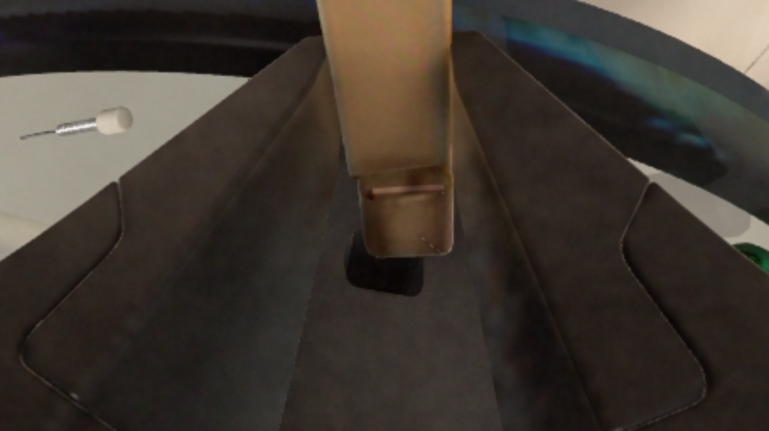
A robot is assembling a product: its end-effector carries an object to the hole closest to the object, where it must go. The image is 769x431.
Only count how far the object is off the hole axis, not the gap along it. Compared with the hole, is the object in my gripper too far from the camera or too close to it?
It's too close to the camera.
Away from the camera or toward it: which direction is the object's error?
Toward the camera.
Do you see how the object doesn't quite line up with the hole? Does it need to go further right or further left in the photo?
It needs to go further left.
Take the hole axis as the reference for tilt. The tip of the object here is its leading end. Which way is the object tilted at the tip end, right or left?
Right
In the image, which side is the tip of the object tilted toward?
Right
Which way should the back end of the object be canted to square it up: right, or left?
It should be canted right.
